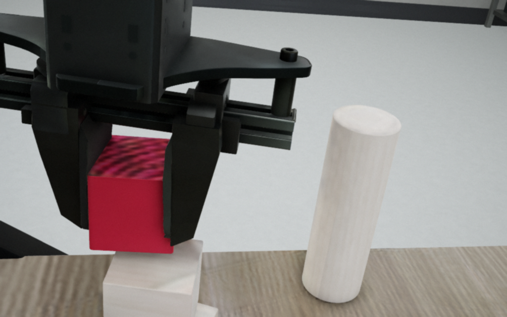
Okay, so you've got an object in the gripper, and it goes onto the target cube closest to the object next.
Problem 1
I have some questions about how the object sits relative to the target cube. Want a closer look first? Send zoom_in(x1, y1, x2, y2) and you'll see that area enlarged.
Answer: zoom_in(30, 107, 240, 317)
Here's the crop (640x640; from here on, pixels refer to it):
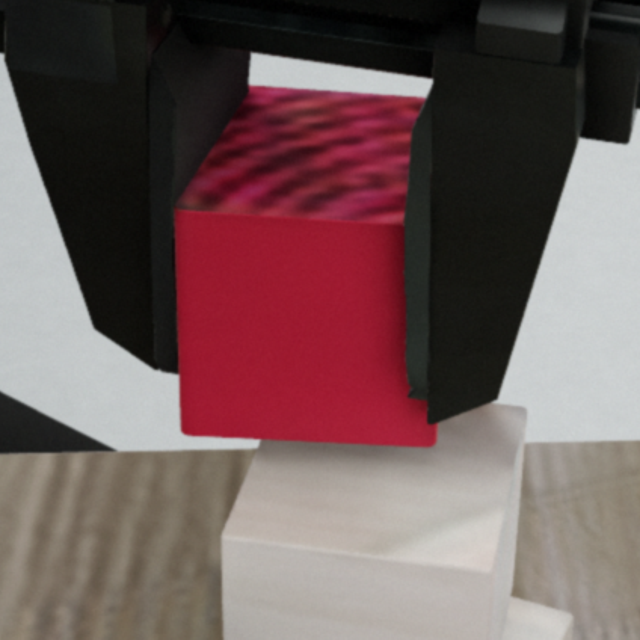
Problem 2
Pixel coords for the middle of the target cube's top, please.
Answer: [383, 465]
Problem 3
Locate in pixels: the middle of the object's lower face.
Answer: [322, 366]
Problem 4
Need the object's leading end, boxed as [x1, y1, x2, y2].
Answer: [178, 291, 448, 448]
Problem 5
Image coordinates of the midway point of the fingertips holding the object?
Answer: [318, 331]
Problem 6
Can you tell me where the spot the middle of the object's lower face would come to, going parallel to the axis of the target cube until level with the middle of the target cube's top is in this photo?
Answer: [322, 397]
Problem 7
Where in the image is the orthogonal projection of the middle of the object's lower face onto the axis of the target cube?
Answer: [384, 432]
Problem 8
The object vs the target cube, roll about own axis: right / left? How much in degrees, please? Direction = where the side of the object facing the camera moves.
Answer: 7.1° right
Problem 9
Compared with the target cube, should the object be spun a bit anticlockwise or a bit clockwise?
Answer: clockwise
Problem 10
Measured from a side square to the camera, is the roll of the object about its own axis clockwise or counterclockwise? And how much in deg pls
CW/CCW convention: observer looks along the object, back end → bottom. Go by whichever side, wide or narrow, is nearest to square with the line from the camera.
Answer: 5.5° clockwise
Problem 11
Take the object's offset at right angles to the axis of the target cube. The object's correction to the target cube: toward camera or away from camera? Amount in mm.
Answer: Toward camera, 13 mm.
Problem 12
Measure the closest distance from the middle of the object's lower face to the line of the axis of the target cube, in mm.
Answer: 15
